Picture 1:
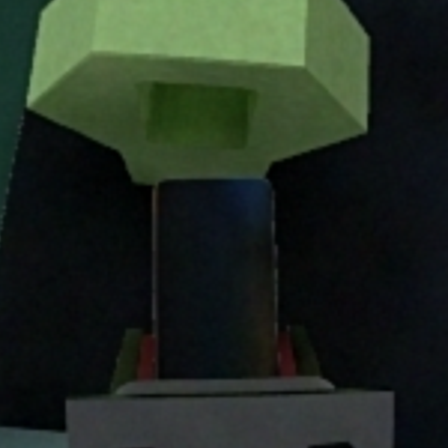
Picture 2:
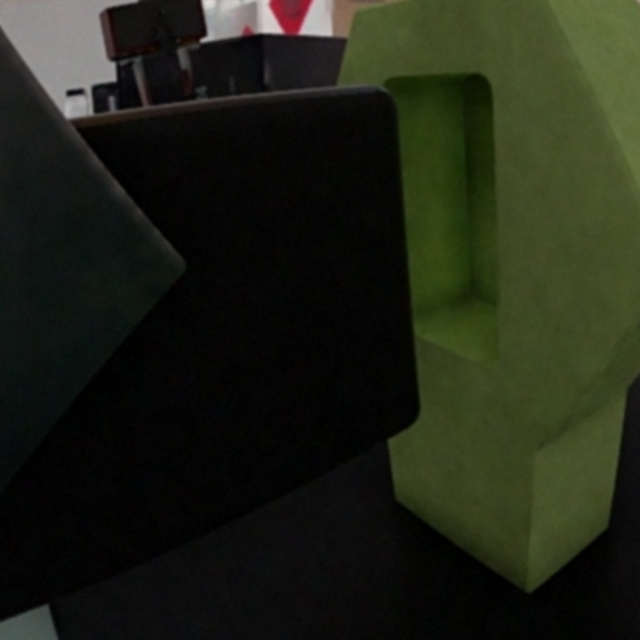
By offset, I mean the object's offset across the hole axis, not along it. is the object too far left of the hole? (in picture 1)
no
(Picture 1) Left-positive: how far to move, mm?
4.9 mm
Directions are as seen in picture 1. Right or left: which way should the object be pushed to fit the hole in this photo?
It should be pushed to the left.
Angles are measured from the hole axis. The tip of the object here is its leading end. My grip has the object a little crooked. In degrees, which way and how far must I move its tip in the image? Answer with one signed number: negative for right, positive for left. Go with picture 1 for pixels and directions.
-5°
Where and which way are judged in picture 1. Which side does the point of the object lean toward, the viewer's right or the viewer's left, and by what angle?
The viewer's left, 5°
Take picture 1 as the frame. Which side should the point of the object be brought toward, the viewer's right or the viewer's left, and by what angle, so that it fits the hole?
The viewer's right, 5°
